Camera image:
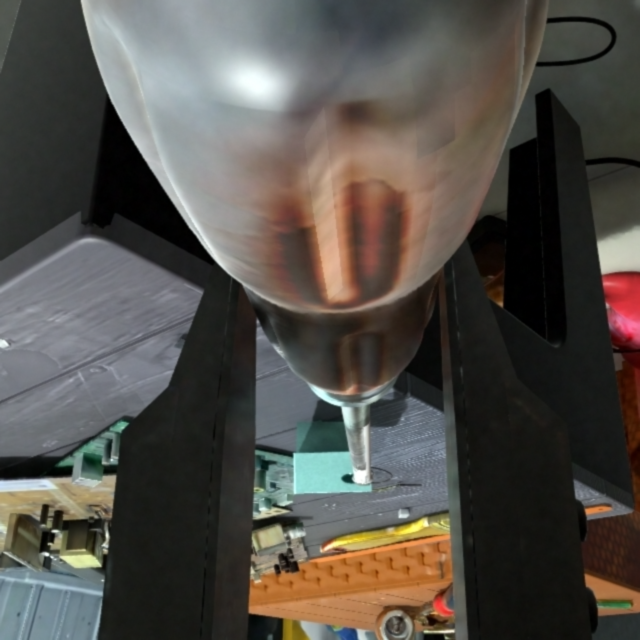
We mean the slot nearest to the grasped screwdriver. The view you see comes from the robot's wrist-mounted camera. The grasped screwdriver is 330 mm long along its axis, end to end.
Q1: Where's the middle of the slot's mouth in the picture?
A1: (351, 478)
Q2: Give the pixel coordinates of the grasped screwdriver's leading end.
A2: (363, 484)
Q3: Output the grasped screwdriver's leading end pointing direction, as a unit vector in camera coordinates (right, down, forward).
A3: [0.06, 0.31, 0.95]
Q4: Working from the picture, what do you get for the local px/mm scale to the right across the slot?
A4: 2.2
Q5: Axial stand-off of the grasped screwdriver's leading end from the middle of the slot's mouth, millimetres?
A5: Unclear from nearly end-on: roughly 0 to 14 mm. A look from the side would help.
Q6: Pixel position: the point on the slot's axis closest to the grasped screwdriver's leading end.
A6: (352, 478)
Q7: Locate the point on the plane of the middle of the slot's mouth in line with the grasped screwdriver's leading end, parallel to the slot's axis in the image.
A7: (363, 484)
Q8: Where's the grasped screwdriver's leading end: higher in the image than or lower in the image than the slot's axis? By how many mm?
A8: lower, 2.9 mm
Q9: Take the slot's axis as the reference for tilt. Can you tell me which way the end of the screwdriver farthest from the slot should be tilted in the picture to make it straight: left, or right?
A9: Right
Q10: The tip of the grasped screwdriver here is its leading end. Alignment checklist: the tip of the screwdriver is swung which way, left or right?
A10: right
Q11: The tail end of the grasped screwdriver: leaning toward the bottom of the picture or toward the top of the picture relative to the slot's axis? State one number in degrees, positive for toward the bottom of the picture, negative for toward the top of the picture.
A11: -6
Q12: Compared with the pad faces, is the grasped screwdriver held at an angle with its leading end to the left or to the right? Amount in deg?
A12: left, 2 degrees
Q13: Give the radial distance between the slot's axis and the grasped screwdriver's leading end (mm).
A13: 5.9 mm
